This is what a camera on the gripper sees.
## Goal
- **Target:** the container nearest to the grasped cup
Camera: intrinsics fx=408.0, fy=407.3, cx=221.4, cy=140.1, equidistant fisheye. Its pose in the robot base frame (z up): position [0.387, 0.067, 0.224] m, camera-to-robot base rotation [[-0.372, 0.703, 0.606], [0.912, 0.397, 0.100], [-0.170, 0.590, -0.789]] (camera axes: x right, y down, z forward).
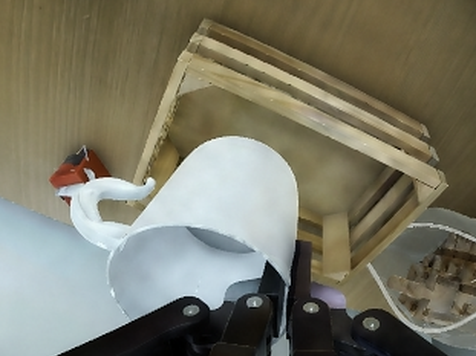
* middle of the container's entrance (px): (279, 198)
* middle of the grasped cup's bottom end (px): (237, 191)
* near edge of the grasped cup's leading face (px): (244, 136)
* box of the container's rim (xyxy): [134, 71, 437, 280]
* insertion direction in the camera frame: [0.17, -0.59, 0.79]
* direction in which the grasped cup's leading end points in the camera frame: [0.22, -0.39, 0.89]
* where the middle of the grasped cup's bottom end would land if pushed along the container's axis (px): (239, 181)
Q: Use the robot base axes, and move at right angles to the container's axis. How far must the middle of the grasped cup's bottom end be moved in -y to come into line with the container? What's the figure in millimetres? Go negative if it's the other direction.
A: -24.8
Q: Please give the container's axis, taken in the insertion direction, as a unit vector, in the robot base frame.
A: [0.00, 0.00, -1.00]
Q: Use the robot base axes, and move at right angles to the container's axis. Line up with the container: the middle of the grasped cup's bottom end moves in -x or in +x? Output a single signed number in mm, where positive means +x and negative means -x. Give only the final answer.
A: 0.2
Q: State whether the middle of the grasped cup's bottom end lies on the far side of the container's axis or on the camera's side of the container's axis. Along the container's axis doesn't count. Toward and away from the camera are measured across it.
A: camera's side
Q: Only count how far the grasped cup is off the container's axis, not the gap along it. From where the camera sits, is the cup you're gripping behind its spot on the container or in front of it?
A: In front
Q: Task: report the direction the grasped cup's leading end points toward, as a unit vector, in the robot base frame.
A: [0.18, 0.13, -0.97]
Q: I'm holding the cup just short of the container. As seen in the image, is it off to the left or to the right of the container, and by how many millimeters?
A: To the left, 23.3 mm
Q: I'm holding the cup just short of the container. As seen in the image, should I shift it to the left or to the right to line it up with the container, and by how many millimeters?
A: To the right, 23.3 mm
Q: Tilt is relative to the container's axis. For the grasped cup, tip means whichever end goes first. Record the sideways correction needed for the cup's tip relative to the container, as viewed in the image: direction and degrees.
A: Left, 3°
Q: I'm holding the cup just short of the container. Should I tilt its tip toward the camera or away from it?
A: Toward the camera.
